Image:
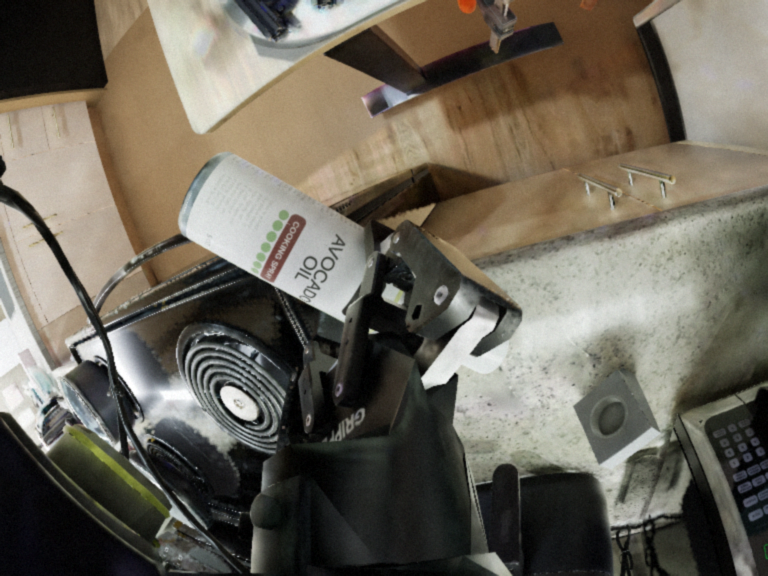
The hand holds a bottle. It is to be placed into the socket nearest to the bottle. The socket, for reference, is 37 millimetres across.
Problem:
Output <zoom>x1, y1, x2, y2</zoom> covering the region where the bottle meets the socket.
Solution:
<zoom>360, 170, 710, 520</zoom>
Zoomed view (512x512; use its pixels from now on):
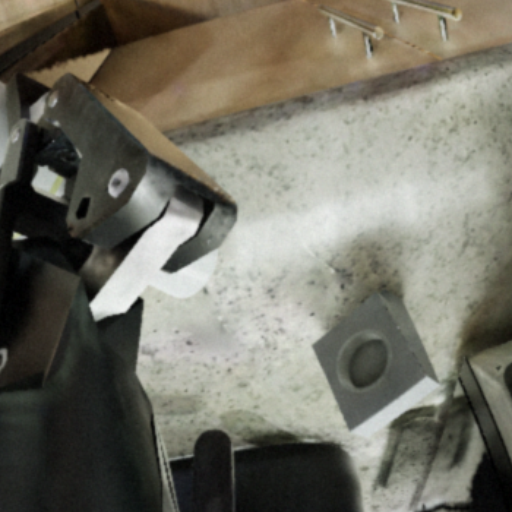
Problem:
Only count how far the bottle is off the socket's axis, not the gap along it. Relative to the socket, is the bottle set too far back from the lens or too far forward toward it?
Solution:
Too far back from the lens, 14.8 mm.
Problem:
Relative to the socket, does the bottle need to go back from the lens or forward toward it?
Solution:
Forward toward the lens, 14.8 mm.
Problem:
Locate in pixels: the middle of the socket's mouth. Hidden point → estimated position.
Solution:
(363, 360)
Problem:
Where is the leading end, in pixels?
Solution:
(193, 266)
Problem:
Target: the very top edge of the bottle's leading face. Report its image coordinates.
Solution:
(210, 235)
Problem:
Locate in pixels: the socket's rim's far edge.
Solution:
(343, 349)
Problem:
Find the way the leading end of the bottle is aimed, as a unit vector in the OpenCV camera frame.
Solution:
[0.83, 0.47, 0.30]
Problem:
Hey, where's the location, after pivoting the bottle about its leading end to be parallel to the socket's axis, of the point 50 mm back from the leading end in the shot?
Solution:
(113, 221)
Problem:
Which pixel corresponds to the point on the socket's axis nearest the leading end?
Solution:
(211, 275)
